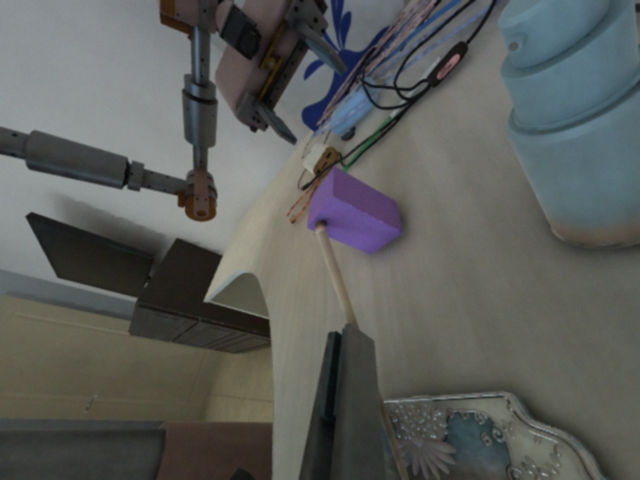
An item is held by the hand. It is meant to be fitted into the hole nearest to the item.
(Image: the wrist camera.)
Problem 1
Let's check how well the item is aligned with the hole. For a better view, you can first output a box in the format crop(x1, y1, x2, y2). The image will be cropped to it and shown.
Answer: crop(270, 190, 370, 290)
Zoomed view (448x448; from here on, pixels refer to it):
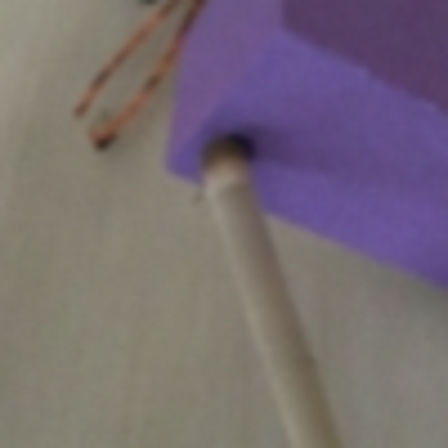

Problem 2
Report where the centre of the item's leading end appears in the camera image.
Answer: [215, 144]

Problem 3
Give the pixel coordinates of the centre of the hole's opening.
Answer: [232, 152]

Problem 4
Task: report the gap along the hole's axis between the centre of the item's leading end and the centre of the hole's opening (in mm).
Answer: 1

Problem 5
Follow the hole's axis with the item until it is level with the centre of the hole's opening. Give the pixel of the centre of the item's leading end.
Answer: [216, 140]

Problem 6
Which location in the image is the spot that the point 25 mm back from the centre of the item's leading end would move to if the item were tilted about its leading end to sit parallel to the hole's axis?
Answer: [205, 243]

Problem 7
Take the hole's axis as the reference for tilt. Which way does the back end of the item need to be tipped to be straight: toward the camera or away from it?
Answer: The back end needs to be tipped toward the camera.

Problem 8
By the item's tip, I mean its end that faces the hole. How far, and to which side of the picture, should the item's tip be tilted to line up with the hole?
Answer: 19° to the right

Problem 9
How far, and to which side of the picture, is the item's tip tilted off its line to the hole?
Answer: 19° to the left

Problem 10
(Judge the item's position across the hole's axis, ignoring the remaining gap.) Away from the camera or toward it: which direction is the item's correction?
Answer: Away from the camera.
